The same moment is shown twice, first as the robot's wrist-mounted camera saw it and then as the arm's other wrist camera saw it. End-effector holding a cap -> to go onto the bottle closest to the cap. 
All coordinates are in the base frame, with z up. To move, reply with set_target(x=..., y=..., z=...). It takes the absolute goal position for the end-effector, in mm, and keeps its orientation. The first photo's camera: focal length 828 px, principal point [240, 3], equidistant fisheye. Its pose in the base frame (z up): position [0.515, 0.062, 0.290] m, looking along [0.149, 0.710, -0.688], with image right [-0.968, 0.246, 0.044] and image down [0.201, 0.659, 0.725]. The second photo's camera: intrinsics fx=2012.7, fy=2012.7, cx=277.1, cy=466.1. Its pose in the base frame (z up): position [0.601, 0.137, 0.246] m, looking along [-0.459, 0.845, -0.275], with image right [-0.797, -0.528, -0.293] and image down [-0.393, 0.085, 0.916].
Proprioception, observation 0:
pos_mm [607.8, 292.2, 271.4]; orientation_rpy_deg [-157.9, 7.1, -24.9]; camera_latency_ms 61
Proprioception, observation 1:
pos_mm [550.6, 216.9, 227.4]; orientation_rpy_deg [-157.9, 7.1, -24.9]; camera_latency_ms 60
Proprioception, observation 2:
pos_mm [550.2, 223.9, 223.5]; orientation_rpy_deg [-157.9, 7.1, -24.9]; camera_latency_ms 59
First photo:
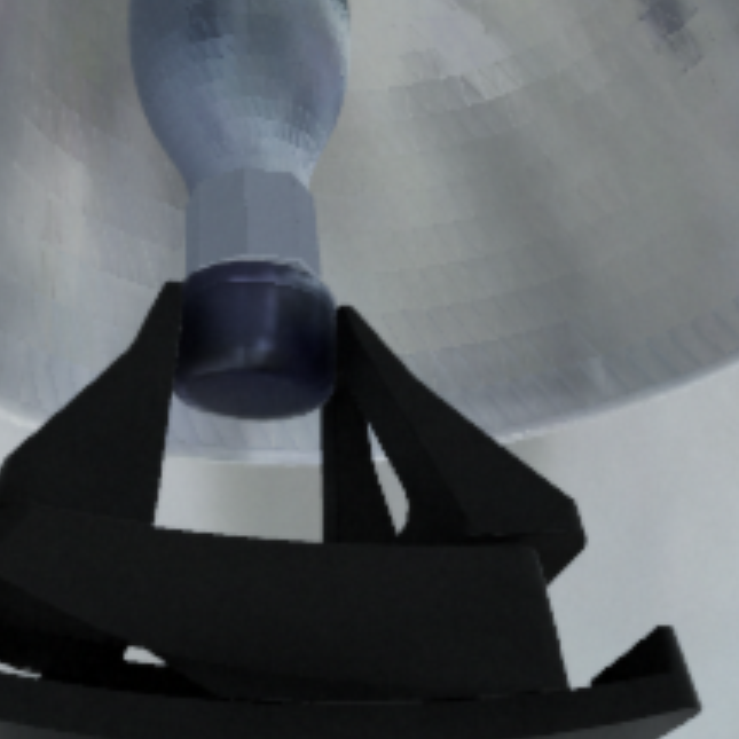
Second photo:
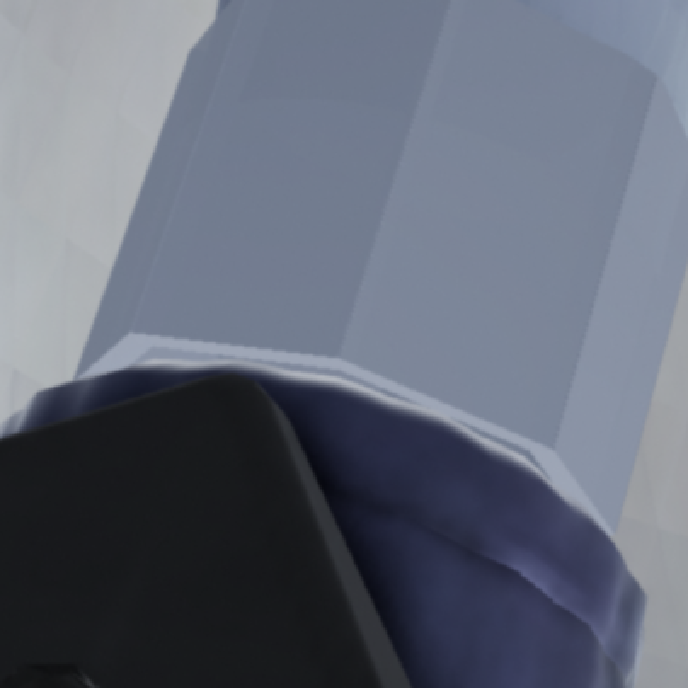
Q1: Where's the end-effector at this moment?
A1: [550.2, 223.9, 223.5]

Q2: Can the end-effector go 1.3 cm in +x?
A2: set_target(x=563.2, y=223.9, z=223.5)
